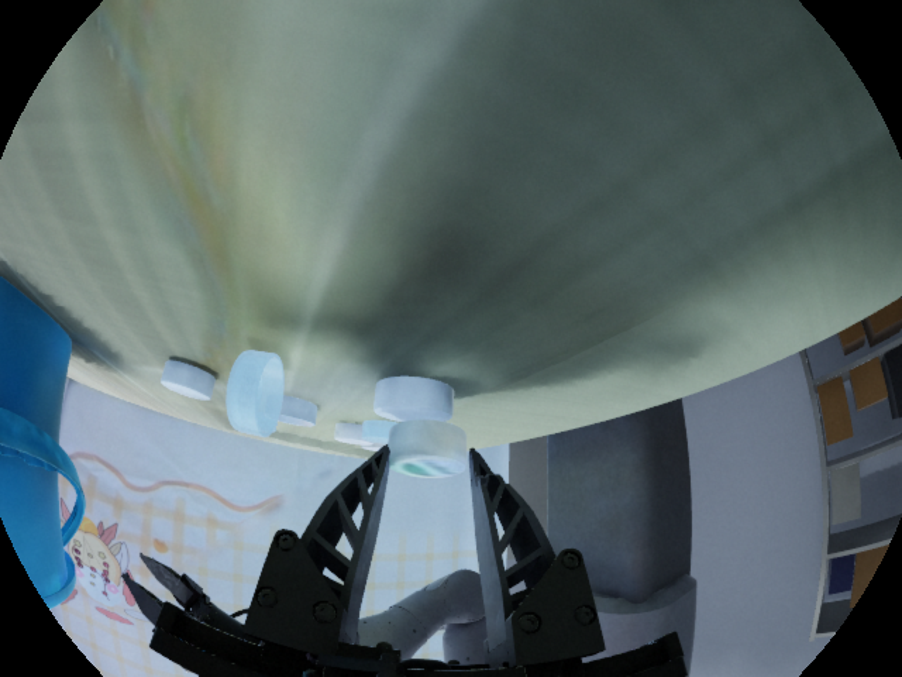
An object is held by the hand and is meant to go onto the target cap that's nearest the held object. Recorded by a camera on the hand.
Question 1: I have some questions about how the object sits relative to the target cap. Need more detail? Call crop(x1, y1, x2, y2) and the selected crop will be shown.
crop(280, 320, 510, 550)
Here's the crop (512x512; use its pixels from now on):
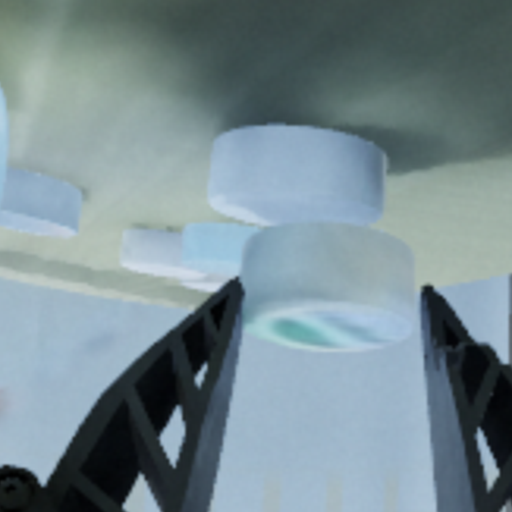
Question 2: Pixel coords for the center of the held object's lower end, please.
(328, 256)
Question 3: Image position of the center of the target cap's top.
(295, 214)
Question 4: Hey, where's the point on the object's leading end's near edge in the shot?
(333, 220)
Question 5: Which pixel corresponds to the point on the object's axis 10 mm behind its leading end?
(326, 305)
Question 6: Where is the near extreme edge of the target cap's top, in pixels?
(294, 194)
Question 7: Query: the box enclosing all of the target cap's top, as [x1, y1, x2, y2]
[208, 193, 382, 231]
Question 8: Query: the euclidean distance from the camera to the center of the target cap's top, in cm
14.4 cm
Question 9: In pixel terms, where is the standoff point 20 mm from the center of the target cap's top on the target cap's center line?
(287, 318)
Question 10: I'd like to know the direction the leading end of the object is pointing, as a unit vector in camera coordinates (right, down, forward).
[0.02, -0.78, 0.63]
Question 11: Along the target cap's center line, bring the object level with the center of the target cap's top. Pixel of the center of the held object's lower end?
(331, 217)
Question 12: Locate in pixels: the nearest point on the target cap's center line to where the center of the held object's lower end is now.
(292, 253)
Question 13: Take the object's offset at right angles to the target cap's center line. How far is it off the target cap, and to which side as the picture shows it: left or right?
7 mm to the right
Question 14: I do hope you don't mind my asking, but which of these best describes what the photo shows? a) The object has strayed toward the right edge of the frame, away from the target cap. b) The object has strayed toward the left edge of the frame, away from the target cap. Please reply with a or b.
a
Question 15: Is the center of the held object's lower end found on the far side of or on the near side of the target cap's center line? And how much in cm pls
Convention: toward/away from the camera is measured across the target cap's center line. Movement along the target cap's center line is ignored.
Hard to tell from this view: probably between 0.2 cm to the near side and 1.0 cm to the far side. I'd look again from closer, or from another side.
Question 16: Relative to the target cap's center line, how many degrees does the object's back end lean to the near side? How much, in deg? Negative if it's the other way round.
13.7
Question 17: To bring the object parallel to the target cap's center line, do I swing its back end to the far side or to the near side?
far side
